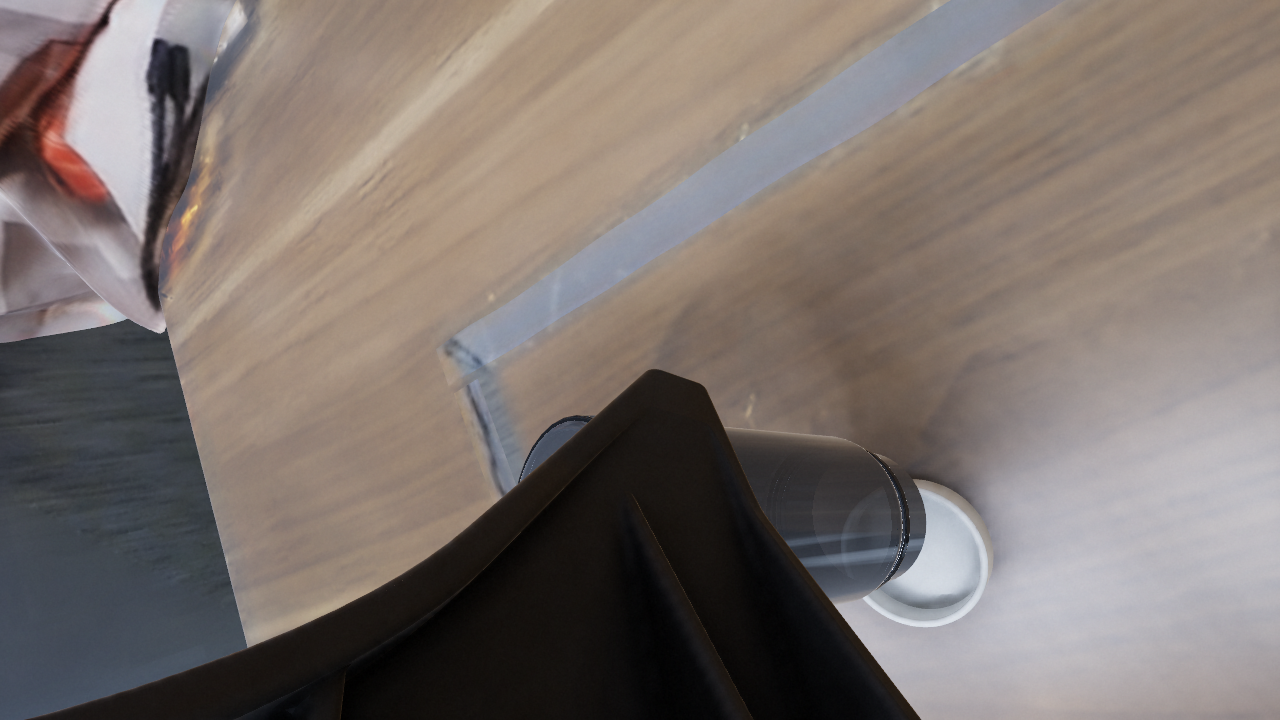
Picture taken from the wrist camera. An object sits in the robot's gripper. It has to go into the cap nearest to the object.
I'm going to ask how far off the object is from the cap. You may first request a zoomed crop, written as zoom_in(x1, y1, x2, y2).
zoom_in(670, 280, 1110, 720)
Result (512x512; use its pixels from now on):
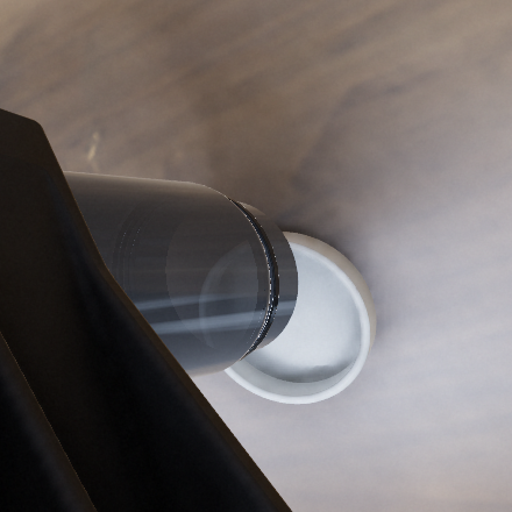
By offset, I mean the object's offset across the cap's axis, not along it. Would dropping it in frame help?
Yes
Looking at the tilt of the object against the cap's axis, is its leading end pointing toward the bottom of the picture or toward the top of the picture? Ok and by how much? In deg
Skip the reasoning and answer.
down, 8.6°
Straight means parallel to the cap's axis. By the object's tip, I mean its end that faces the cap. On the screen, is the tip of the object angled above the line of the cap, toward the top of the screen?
No
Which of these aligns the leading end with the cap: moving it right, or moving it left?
right
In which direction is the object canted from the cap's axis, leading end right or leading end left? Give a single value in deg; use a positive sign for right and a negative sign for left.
17.4
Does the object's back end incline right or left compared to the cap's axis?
left
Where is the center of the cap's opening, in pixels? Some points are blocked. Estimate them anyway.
(279, 322)
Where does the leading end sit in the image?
(227, 275)
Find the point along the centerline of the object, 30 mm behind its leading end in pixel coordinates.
(133, 278)
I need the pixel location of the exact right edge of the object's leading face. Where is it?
(298, 287)
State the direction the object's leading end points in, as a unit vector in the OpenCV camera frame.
[0.76, 0.12, 0.64]
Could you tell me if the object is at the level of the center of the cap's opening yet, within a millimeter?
no
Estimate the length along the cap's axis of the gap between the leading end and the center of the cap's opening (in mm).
17 mm
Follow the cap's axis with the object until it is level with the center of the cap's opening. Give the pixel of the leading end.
(249, 258)
